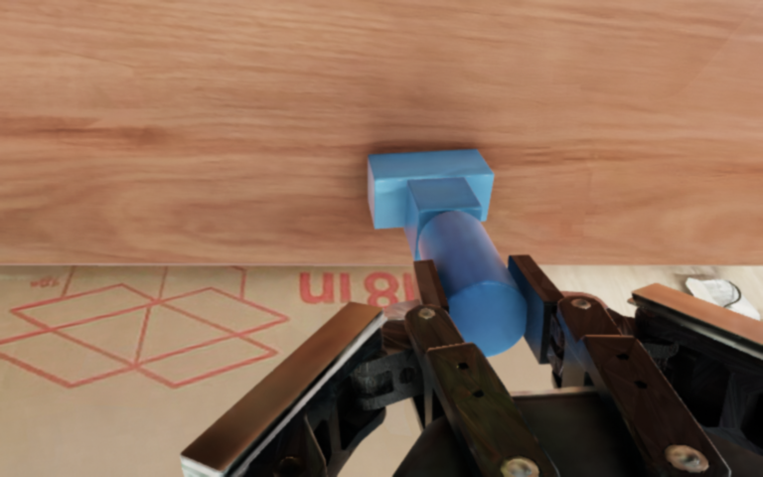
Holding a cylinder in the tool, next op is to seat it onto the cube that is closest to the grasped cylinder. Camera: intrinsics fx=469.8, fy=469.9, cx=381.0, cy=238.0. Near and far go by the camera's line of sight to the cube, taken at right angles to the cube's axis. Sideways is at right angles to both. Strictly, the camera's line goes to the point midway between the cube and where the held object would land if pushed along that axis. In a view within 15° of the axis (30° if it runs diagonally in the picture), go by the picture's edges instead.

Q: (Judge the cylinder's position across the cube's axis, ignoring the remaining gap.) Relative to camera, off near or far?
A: Near
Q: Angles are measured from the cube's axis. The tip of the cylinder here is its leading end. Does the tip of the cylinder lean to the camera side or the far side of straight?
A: It leans to the far side, by 13°.
